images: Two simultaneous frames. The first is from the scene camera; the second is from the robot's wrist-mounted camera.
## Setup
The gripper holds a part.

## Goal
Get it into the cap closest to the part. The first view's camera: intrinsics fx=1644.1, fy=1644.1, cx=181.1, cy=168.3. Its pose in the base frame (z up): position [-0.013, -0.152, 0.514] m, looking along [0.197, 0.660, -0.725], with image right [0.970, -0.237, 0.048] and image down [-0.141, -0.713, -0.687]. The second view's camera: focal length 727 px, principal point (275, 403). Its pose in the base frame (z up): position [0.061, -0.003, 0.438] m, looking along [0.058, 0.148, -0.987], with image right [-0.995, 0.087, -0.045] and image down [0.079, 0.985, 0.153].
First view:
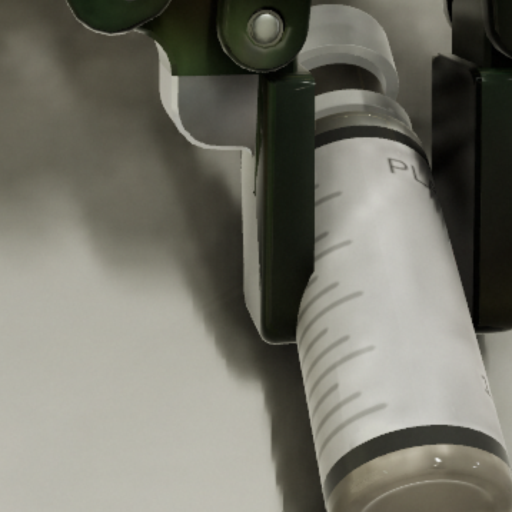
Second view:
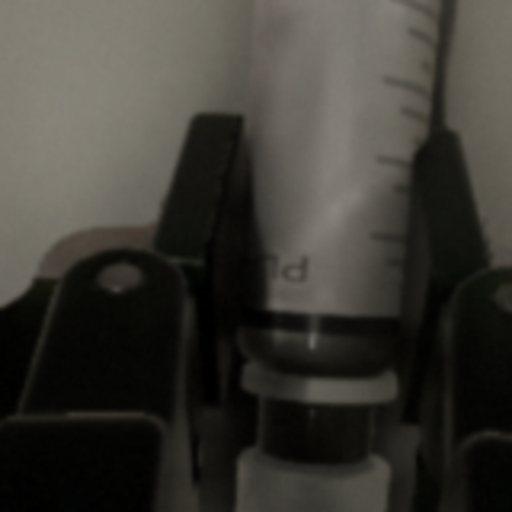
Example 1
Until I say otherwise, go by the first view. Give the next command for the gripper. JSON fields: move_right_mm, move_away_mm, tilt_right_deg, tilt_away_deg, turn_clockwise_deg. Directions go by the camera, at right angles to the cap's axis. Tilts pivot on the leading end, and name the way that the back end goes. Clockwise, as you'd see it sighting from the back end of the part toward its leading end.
{"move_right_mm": -0.1, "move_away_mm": -0.1, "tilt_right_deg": 0, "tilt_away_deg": 0, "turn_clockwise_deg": 0}
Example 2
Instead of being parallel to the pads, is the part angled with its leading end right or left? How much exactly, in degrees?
1° right
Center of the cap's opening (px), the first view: (330, 94)
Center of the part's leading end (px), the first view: (332, 100)
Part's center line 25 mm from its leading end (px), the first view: (358, 217)
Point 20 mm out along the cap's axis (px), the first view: (350, 187)
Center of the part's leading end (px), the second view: (313, 452)
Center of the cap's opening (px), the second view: (314, 460)
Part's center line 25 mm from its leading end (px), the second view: (326, 277)
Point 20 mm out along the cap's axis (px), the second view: (324, 321)
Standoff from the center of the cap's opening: 0.001 m
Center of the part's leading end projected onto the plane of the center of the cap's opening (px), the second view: (313, 459)
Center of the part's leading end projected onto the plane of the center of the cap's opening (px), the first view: (330, 94)
